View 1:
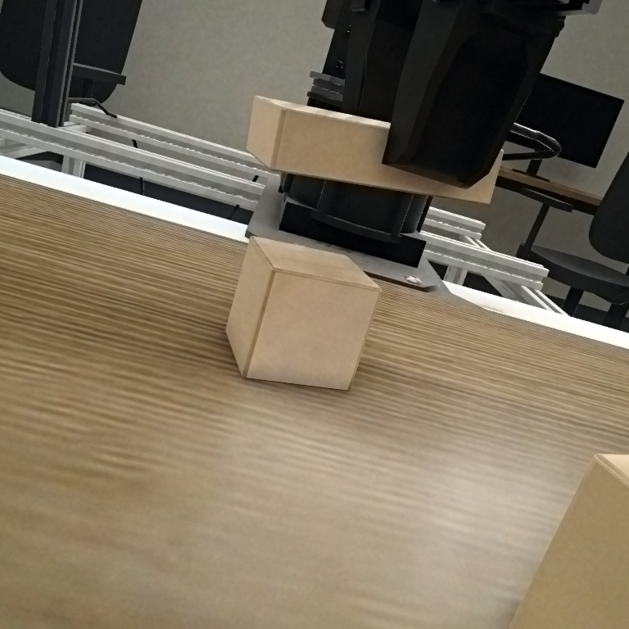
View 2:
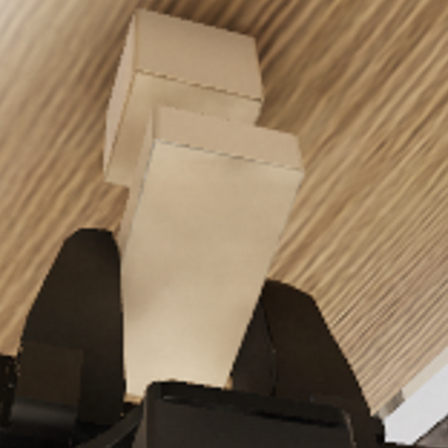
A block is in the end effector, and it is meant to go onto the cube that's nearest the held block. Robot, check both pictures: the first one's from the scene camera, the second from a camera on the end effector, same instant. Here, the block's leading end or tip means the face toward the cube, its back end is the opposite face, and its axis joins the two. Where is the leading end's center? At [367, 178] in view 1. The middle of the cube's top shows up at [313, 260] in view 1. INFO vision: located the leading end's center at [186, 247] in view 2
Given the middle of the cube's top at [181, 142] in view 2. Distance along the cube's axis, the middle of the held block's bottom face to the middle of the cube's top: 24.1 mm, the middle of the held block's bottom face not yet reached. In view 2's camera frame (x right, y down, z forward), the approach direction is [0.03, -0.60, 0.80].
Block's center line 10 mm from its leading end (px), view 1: [376, 139]
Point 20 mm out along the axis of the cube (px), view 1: [335, 187]
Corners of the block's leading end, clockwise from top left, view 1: [245, 150], [441, 183], [492, 206], [270, 170]
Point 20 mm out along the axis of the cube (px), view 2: [182, 197]
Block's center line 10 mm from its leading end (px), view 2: [187, 277]
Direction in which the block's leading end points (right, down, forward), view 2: [0.01, -0.54, 0.84]
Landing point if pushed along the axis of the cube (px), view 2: [184, 179]
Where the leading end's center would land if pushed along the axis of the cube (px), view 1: [341, 263]

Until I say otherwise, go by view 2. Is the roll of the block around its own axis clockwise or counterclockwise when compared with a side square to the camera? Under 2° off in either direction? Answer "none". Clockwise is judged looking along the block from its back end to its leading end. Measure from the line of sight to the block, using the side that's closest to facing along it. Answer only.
Clockwise

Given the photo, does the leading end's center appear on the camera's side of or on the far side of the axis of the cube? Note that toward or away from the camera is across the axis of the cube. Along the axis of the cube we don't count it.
Far side

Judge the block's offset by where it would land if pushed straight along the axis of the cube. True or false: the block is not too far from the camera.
False

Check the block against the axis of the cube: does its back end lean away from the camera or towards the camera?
Towards

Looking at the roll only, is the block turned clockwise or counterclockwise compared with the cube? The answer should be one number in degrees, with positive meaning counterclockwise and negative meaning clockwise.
+1

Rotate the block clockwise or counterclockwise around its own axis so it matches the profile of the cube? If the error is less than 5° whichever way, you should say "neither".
neither

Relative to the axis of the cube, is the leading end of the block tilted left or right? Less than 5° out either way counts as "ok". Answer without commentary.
ok

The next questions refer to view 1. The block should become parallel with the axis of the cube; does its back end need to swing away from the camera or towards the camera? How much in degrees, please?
2° away

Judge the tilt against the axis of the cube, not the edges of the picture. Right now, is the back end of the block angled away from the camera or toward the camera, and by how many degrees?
Toward the camera, 2 degrees

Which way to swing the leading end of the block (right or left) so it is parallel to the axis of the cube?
Left
